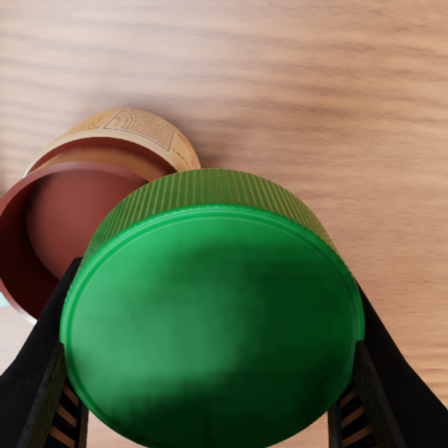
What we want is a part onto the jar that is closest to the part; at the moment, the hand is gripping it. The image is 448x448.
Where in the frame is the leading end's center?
(211, 290)

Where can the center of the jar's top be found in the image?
(93, 260)

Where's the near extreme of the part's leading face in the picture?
(243, 170)

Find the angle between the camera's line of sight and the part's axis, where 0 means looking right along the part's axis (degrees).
31 deg

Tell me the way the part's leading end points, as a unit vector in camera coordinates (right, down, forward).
[-0.06, -0.38, 0.92]

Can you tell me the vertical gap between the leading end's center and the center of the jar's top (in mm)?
13.1 mm

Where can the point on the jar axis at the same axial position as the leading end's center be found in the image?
(81, 283)

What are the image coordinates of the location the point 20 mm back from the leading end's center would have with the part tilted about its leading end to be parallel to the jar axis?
(214, 336)

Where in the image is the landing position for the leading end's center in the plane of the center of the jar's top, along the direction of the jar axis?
(210, 267)

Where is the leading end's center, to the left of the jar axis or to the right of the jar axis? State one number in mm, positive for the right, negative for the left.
33.6

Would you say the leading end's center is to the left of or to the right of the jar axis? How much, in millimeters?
right, 33.6 mm

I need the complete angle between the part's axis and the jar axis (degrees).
0 deg
